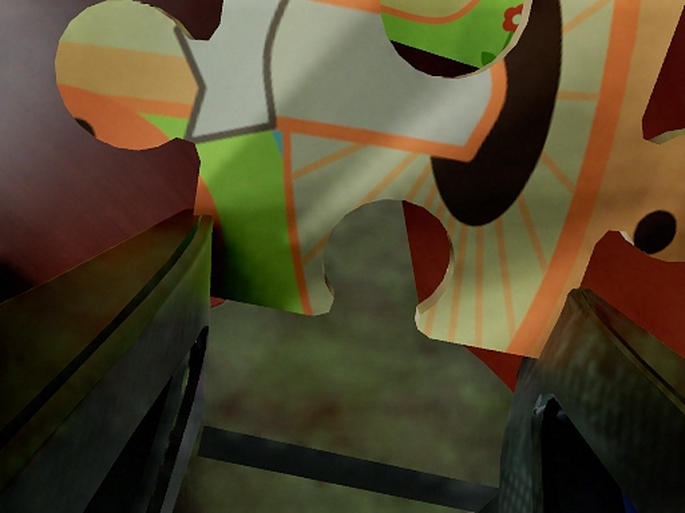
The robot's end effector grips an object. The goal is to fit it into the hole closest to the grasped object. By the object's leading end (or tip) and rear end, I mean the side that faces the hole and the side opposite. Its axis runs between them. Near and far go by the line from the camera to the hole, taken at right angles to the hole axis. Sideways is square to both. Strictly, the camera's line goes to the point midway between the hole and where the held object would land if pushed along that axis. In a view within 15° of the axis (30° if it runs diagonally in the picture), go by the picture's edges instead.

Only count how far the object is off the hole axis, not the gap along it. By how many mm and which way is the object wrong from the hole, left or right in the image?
8.4 mm left
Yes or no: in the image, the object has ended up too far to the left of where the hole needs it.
Yes
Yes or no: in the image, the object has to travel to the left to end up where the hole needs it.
No
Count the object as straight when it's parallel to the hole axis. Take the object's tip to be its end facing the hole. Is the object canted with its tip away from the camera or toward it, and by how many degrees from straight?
Tip toward the camera, 18°
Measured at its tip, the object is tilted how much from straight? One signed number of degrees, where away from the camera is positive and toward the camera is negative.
-18°
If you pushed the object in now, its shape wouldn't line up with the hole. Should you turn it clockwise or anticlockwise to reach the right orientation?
Turn it anticlockwise.
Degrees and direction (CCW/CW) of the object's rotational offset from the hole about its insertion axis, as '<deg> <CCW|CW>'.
3 CW
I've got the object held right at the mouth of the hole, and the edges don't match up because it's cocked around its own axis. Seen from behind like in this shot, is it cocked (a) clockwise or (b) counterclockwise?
a
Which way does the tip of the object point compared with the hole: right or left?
Right
